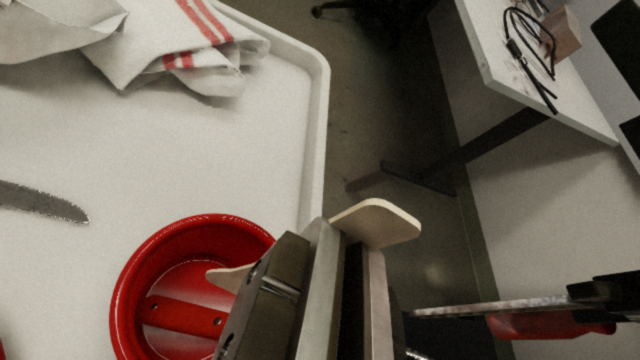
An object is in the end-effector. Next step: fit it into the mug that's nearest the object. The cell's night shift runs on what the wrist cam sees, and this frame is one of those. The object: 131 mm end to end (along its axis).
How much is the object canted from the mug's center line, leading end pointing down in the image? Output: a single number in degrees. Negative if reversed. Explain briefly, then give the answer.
Leading end at (228, 289)
50 mm back along its center line: (257, 276)
If it were straight, that would be at (256, 272)
The difference has a component of 3.6 px down in the image
At about 2.64 px/mm, that's 3.6 / 2.64 = 1.4 mm
Its rear end leans asin(1.4 / 50) = 2° that way, so its leading end points up in the image
Final answer: -2
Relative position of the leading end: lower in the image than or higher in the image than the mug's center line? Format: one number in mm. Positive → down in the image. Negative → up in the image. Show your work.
Leading end at (228, 289), mug at (215, 296)
Gap along the axis ≈ 3.4 mm
Pushed straight in, it lands at (226, 290)
Its miss has a component of 6.8 px up in the image
Scale that way ≈ 2.03 px/mm
Offset = 6.8 / 2.03 = 3.3 mm
Final answer: -3.3
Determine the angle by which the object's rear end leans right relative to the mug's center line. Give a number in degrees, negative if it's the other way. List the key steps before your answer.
Leading end at (228, 289)
50 mm back along its center line: (257, 276)
If it were straight, that would be at (256, 272)
The difference has a component of 1.3 px right
At about 2.48 px/mm, that's 1.3 / 2.48 = 0.5 mm
Its rear end leans asin(0.5 / 50) = 1° that way, so its leading end points left
Final answer: 1
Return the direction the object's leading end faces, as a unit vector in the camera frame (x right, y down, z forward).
[-0.48, 0.40, 0.78]
